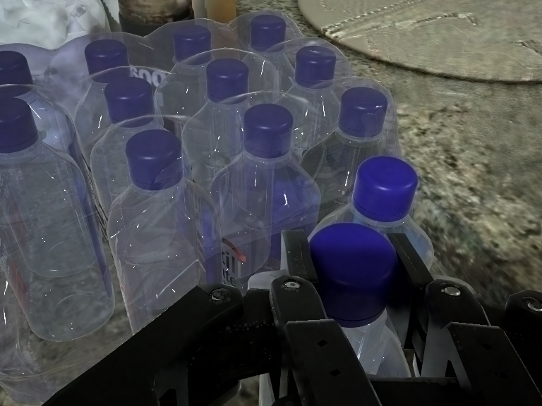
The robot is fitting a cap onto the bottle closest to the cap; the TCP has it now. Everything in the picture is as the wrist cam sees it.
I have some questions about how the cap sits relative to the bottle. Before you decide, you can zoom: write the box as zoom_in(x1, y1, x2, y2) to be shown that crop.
zoom_in(250, 220, 410, 380)
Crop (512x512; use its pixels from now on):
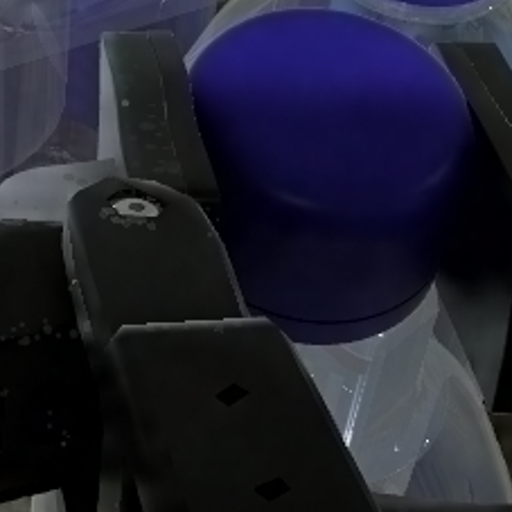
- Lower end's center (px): (299, 227)
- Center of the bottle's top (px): (335, 268)
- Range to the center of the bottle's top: 18.0 cm
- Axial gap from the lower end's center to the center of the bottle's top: 11.4 mm
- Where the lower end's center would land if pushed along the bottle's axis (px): (285, 293)

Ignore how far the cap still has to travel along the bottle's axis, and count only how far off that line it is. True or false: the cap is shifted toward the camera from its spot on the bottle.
True

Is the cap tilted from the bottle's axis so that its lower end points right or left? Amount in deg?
1 degree left

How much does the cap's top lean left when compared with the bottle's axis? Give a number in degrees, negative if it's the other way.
-1

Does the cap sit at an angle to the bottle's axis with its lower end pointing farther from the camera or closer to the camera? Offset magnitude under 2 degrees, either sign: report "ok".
ok
